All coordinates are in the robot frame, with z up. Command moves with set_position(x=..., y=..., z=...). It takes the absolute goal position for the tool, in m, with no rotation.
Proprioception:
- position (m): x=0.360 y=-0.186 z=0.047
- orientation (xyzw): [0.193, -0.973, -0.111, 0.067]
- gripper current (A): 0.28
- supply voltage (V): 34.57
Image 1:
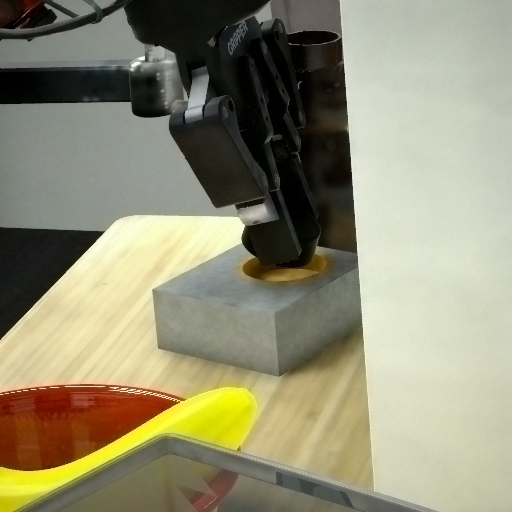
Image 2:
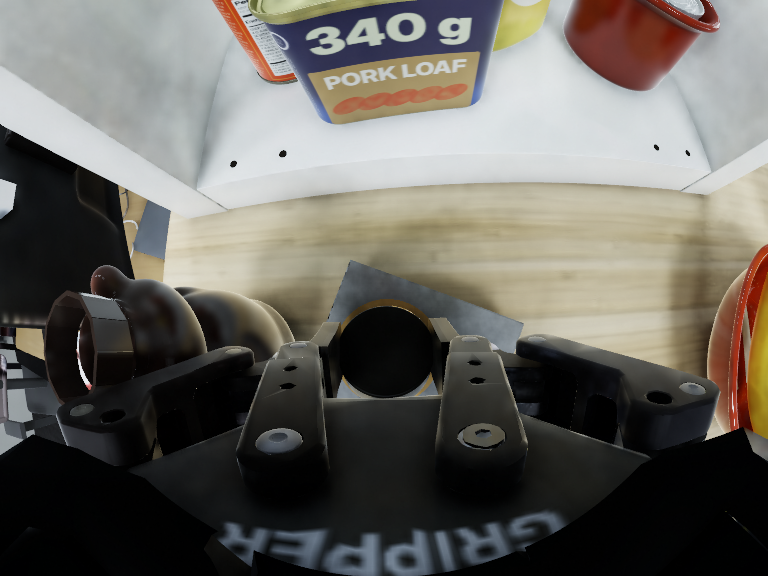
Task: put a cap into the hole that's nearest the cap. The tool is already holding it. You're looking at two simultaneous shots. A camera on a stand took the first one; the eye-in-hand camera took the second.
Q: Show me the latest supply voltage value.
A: 34.57 V
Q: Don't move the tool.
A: set_position(x=0.360, y=-0.186, z=0.047)
